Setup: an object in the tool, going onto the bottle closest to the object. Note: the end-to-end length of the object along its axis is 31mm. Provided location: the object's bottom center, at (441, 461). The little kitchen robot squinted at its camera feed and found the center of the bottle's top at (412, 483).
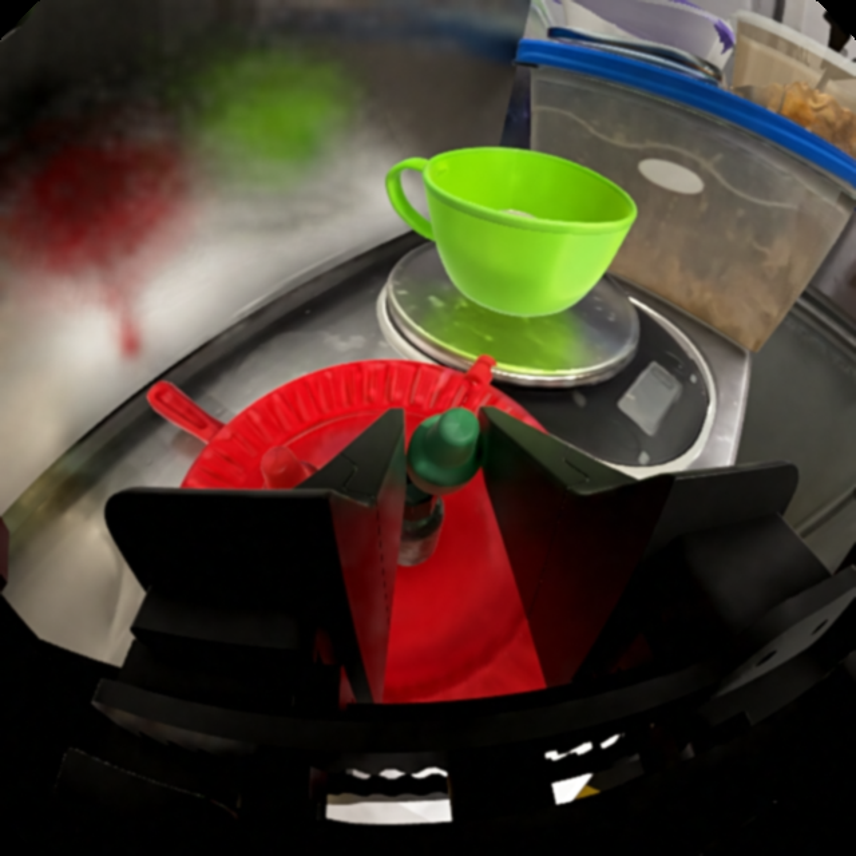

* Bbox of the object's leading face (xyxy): [405, 427, 476, 496]
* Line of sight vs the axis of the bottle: 29°
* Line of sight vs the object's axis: 16°
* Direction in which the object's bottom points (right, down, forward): [-0.05, 0.34, 0.94]

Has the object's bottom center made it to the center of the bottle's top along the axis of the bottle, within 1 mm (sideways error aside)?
No
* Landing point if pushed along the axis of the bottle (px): (439, 480)
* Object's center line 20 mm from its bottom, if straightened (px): (444, 417)

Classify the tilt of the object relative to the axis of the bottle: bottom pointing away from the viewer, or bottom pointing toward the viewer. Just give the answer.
Away

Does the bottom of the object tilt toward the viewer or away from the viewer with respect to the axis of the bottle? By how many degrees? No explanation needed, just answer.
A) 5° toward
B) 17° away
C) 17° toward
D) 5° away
B

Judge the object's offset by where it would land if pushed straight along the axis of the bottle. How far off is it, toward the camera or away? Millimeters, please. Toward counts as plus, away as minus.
-1.3 mm

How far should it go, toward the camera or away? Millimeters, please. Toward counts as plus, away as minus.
+1.3 mm

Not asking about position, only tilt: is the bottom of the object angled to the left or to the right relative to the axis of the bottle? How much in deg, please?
2° left

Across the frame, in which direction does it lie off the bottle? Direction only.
right

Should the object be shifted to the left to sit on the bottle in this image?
Yes
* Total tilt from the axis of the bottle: 17°
